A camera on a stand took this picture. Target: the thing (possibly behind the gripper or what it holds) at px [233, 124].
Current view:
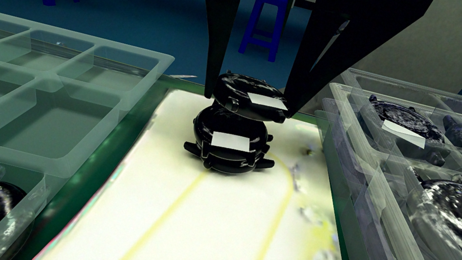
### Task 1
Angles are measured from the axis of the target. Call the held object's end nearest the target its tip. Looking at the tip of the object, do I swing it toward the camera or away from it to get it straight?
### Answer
Away
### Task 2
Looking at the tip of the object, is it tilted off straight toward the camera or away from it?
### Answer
Toward
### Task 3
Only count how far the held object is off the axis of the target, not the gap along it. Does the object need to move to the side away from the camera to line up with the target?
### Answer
No
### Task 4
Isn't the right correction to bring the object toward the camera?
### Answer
Yes
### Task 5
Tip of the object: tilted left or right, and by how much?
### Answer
Left by 5°
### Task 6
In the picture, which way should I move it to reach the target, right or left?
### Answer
left
